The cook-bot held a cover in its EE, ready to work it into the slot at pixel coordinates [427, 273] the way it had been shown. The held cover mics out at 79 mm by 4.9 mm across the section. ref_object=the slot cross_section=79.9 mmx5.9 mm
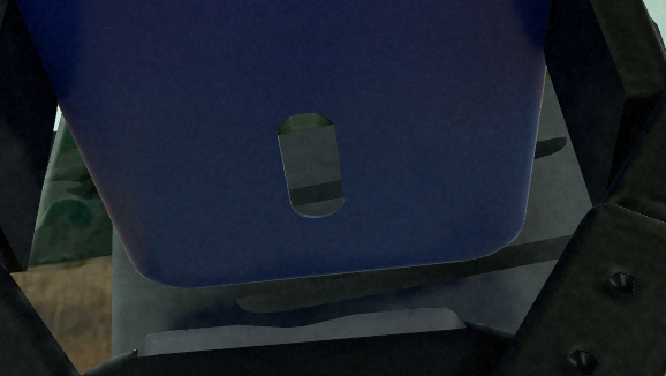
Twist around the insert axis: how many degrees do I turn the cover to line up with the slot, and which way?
6°, counterclockwise

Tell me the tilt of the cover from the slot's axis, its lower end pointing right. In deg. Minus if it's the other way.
-1

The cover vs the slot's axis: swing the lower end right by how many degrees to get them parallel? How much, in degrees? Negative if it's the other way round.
+1

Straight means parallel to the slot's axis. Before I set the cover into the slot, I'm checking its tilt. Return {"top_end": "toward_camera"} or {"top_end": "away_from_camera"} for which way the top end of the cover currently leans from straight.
{"top_end": "toward_camera"}

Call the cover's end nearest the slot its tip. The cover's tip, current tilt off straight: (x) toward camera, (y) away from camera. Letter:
y

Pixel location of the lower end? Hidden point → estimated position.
(328, 270)

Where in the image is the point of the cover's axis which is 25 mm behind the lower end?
(317, 195)

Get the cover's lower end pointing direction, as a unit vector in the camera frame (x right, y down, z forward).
[0.12, 0.57, 0.81]

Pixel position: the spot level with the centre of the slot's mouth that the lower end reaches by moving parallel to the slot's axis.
(330, 282)
